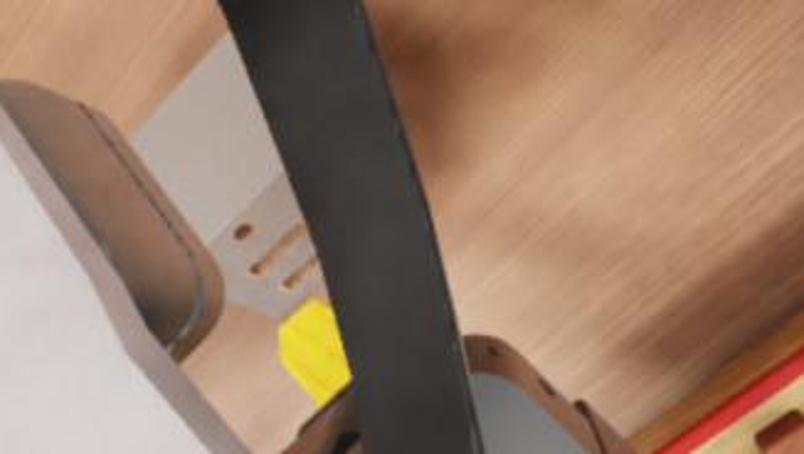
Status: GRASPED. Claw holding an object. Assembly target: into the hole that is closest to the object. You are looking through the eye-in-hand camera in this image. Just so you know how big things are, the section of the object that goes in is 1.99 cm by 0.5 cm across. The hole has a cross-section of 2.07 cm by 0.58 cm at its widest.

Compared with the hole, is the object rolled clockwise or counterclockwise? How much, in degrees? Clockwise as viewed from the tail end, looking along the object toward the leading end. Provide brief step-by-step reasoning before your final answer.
Across its leading end, its midline runs from (278, 331) to (318, 297)
Matched to the hole, that would run from (280, 332) to (315, 296)
So it's rolled about 9° clockwise
Final answer: Clockwise, 9°
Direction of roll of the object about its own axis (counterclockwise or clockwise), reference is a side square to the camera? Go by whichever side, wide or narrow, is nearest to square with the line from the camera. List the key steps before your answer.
Across its leading end, its midline runs from (278, 331) to (318, 297)
Square to the camera, that would run from (276, 329) to (320, 299)
So it's rolled about 12° counterclockwise
Final answer: Counterclockwise
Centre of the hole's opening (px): (279, 249)
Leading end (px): (298, 314)
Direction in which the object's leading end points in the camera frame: [-0.48, -0.67, 0.57]
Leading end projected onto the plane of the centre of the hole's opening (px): (266, 256)
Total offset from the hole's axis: 3.8 mm
